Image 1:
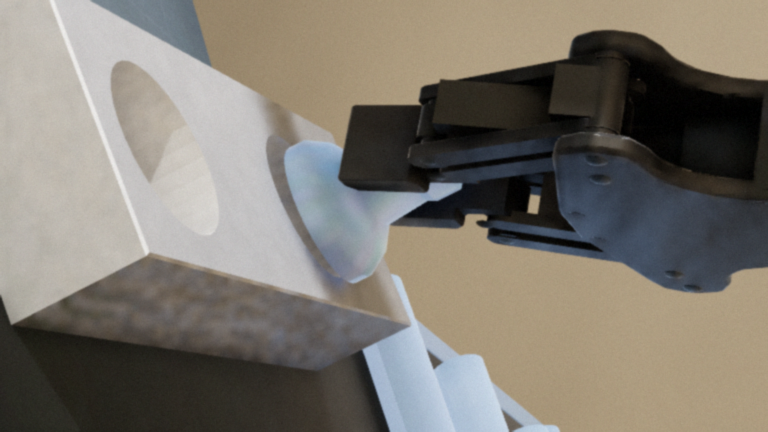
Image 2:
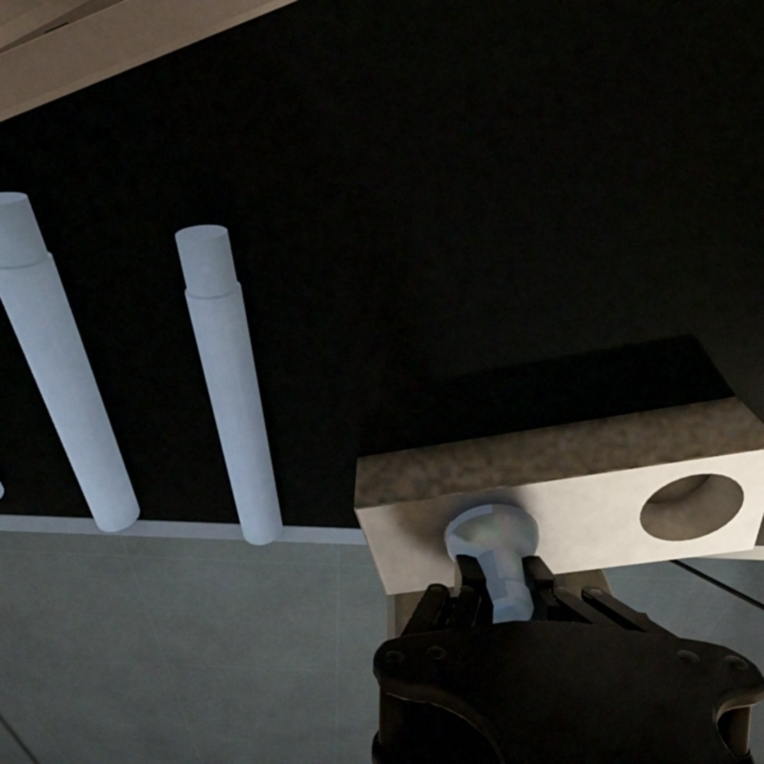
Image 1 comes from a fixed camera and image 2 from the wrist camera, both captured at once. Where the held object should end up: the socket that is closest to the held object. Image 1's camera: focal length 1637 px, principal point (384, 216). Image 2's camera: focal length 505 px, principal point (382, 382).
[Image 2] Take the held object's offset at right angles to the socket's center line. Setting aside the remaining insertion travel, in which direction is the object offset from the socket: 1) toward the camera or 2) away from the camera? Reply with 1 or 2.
1
